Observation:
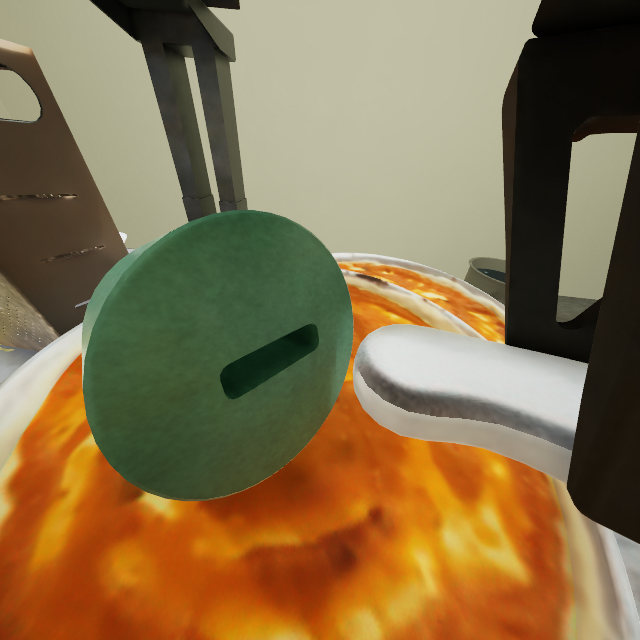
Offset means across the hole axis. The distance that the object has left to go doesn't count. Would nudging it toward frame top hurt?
Yes

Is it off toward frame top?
Yes

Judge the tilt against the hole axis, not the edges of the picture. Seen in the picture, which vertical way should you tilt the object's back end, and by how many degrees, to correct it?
Up, 2.5°

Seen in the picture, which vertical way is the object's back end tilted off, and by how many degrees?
Down, 2.5°

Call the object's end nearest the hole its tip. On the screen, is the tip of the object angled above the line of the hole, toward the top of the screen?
Yes

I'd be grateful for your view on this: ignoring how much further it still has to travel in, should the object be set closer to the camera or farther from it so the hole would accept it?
closer

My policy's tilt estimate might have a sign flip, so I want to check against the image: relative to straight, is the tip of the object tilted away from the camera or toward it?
The tip is tilted toward the camera.
